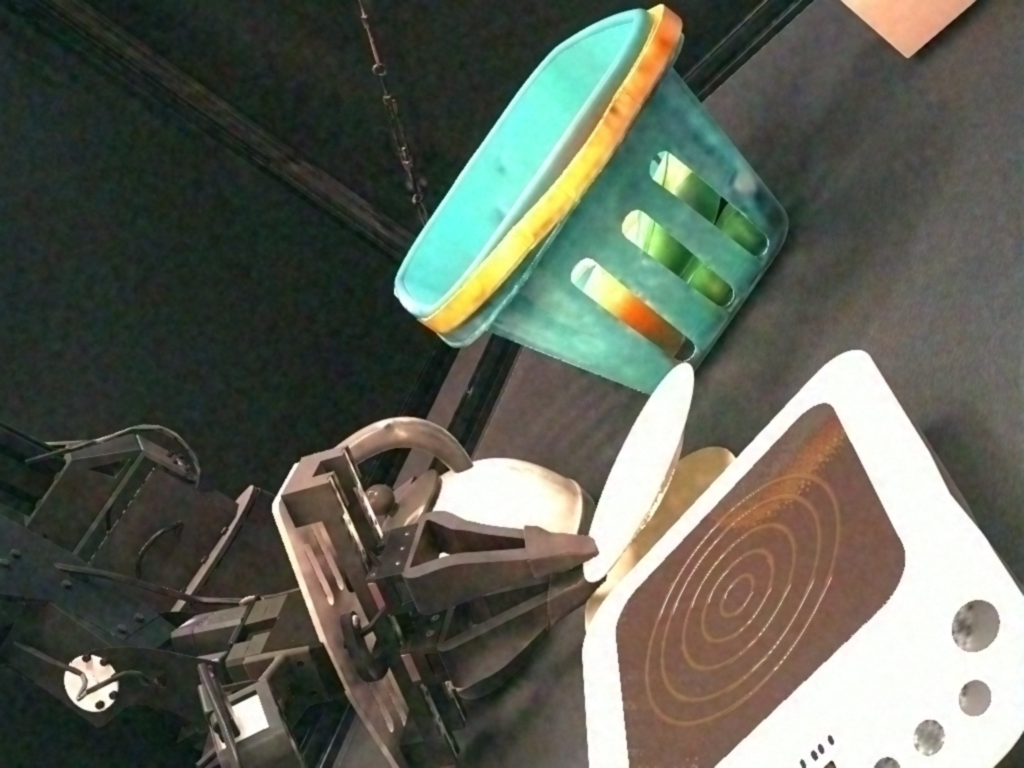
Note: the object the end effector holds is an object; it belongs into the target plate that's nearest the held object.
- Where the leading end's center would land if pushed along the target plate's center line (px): (686, 501)
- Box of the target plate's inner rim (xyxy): [589, 452, 732, 642]
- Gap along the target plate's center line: 16.6 mm
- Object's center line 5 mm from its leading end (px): (645, 475)
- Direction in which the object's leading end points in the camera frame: [0.91, 0.42, 0.09]
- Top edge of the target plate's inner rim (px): (720, 454)

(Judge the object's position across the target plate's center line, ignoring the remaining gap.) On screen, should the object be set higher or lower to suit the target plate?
lower

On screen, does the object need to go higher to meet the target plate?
No
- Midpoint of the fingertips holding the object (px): (603, 556)
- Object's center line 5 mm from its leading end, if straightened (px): (646, 473)
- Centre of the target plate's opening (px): (658, 546)

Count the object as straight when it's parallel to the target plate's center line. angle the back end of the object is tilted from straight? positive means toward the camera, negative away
-9°

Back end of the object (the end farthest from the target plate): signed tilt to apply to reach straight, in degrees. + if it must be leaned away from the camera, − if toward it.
-9°

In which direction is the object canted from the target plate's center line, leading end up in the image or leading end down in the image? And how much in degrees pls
10° up

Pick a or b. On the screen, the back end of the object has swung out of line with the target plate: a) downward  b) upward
a
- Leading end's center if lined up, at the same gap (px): (626, 525)
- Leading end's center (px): (655, 480)
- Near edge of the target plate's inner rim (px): (697, 576)
